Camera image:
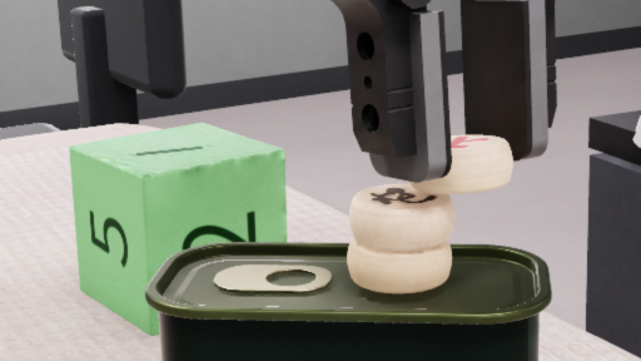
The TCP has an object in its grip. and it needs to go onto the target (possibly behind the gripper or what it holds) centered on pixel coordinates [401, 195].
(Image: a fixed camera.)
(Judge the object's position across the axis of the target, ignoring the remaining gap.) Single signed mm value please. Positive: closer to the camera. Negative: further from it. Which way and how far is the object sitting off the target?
-2.7
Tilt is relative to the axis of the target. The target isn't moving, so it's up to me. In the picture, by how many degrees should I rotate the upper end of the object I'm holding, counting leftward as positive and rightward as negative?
-3°
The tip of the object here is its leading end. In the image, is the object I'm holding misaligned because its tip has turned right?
Yes
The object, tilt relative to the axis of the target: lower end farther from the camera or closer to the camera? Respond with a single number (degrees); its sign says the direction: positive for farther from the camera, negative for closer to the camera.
-4
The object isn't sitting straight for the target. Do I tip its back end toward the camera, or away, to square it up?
Toward
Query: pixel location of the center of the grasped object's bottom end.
(460, 184)
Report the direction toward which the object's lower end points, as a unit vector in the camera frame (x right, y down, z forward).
[0.07, 0.98, 0.19]
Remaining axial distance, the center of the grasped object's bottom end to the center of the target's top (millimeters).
1.8 mm
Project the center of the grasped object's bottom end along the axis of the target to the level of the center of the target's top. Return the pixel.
(460, 192)
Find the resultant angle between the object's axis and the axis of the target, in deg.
5
